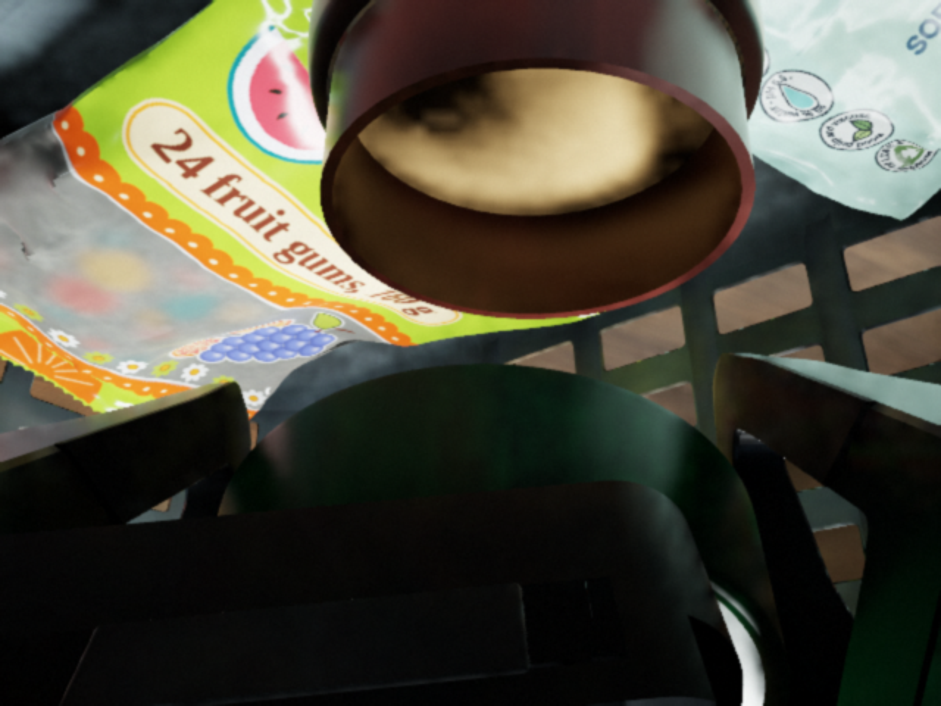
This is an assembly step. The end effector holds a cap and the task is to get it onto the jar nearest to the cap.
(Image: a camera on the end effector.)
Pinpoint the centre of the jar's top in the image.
[534, 213]
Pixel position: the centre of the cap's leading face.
[485, 565]
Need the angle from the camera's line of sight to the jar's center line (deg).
54 degrees
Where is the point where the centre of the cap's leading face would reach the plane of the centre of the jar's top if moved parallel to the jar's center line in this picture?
[489, 255]
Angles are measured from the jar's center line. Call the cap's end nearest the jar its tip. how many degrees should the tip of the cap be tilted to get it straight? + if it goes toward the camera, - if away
+22°
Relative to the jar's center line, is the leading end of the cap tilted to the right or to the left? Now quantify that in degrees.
left, 1 degree
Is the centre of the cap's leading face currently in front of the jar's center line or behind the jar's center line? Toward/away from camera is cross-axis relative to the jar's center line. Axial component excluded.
behind
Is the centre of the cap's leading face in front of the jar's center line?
no
